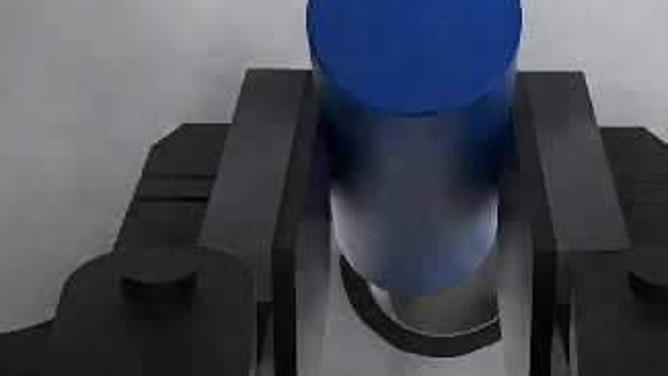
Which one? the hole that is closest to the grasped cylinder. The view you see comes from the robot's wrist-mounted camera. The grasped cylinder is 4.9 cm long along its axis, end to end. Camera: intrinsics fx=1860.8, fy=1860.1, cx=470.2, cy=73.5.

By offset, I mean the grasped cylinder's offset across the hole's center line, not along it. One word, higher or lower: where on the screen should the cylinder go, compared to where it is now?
lower

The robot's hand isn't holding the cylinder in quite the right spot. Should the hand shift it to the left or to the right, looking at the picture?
It should shift it to the right.

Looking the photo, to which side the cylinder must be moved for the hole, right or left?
Right

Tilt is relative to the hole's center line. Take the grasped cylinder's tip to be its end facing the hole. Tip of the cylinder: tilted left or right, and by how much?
Left by 13°
